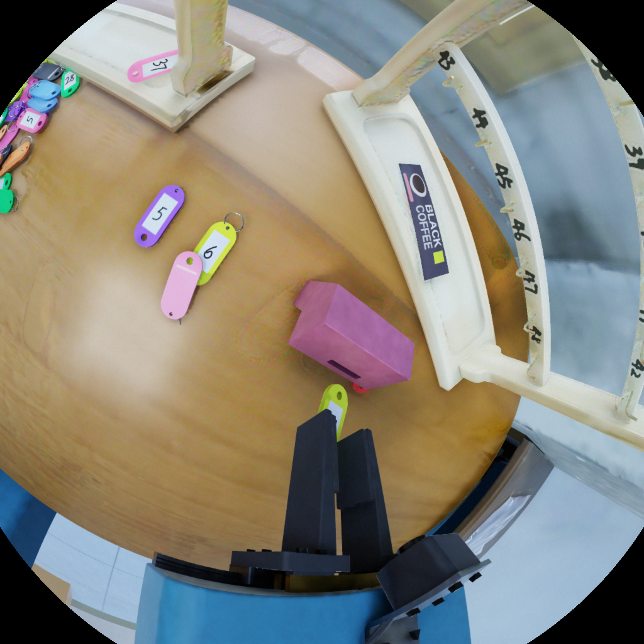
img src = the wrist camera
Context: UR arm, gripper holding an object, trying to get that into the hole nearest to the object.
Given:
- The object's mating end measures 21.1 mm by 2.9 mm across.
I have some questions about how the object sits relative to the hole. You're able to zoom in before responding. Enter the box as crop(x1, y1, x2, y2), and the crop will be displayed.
crop(290, 330, 390, 430)
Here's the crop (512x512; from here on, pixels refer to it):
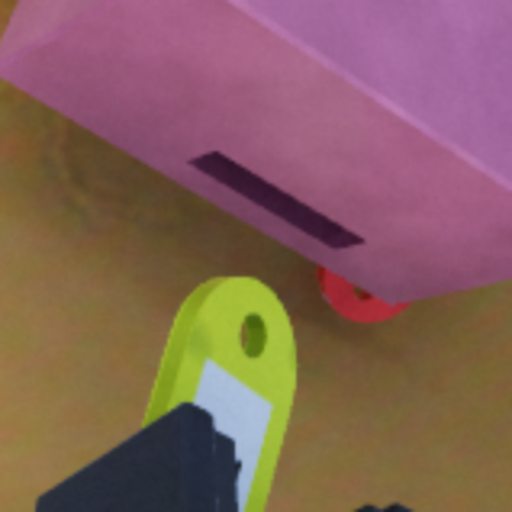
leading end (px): (256,286)
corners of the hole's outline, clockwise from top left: (185,161), (215,150), (367,241), (335,250)
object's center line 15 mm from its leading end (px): (224,403)
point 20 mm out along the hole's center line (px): (234,356)
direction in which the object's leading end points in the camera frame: [0.27, -0.78, 0.57]
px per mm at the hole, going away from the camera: 3.5
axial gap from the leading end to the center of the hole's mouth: 10 mm
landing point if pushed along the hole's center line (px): (277,213)
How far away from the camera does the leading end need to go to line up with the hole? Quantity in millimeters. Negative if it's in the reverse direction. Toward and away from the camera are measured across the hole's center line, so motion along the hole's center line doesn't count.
-3
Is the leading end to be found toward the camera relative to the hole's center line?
no
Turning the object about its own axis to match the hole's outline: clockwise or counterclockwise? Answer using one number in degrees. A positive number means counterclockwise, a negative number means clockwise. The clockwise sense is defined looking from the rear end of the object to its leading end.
17
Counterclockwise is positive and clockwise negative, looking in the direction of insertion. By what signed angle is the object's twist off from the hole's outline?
-17°
